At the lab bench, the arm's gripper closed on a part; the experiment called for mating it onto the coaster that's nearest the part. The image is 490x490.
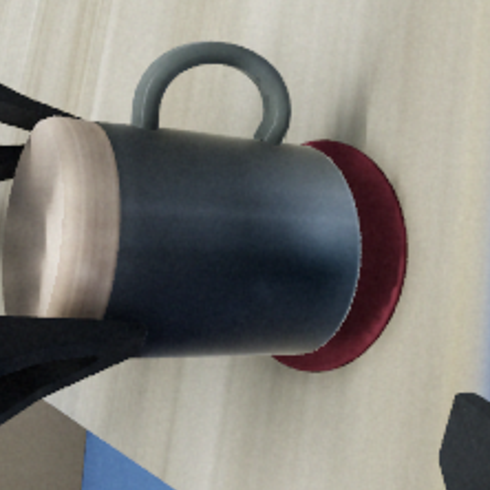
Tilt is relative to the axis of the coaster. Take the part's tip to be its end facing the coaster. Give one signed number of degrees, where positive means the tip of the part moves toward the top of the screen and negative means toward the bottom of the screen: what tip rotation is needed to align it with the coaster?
-6
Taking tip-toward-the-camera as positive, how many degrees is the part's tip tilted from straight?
8 degrees
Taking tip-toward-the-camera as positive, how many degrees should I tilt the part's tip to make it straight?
-8 degrees
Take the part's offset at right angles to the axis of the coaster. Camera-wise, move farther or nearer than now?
Farther
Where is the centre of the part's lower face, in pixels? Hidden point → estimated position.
(293, 247)
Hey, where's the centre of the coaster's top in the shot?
(305, 250)
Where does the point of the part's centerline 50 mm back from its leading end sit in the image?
(179, 240)
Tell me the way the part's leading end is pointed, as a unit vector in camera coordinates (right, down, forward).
[0.89, 0.13, 0.43]
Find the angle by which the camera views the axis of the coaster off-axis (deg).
44 degrees
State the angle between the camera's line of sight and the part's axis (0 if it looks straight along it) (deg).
53 degrees
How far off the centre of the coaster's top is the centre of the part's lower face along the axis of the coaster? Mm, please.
15.2 mm
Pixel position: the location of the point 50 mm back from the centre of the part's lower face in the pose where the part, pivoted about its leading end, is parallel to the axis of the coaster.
(192, 227)
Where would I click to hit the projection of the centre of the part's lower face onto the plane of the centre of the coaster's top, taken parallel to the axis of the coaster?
(319, 252)
